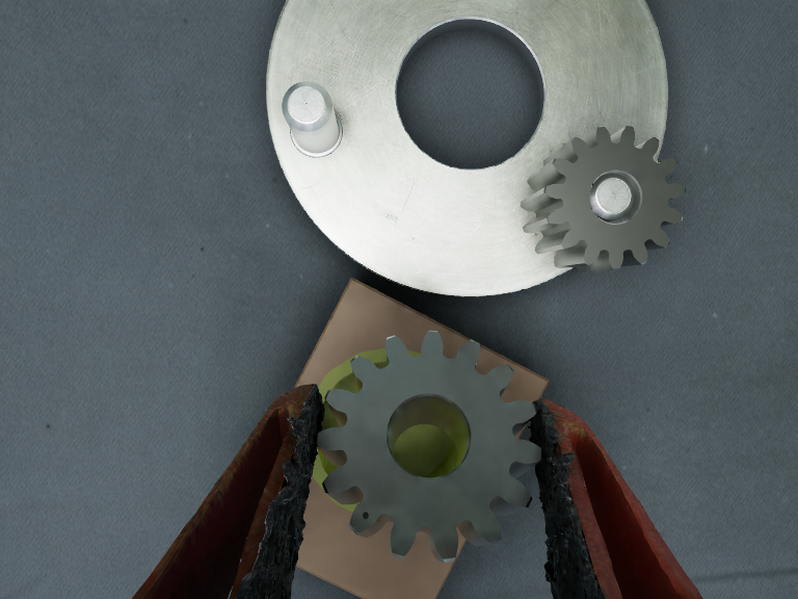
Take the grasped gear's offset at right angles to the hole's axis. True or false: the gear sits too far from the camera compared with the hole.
False
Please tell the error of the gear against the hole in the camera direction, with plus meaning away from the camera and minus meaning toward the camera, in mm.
-4.9 mm
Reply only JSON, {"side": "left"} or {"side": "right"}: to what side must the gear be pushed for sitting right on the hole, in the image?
{"side": "left"}
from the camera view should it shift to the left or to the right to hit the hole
to the left
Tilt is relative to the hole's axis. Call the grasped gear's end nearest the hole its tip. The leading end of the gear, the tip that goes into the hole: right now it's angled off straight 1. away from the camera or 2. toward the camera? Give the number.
1
